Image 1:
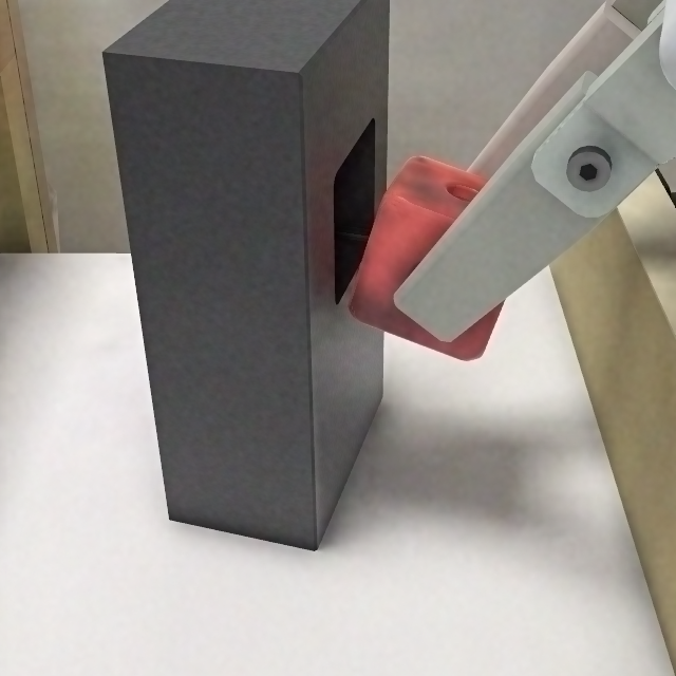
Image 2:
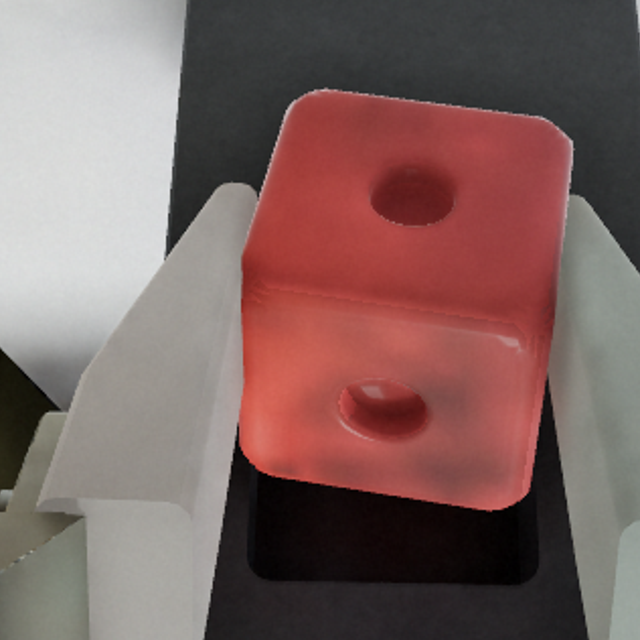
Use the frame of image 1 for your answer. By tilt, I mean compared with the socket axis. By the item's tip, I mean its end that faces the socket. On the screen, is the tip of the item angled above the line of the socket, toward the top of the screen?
Yes
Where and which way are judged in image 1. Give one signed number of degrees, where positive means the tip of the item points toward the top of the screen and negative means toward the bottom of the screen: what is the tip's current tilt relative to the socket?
12
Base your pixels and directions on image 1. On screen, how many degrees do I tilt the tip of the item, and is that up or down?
12°, down
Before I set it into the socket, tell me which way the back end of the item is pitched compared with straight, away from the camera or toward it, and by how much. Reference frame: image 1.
Away from the camera by 7°
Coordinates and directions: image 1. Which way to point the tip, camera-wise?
Away from the camera.
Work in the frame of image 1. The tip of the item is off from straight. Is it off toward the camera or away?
toward
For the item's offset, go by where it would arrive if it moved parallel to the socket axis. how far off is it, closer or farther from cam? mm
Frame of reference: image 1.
farther, 1.6 mm
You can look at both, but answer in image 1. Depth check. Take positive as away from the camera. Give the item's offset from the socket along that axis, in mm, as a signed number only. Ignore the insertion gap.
+1.6
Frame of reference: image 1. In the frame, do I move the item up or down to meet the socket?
up
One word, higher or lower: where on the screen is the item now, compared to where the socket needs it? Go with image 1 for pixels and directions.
lower
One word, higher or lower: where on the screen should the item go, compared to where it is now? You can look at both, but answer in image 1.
higher
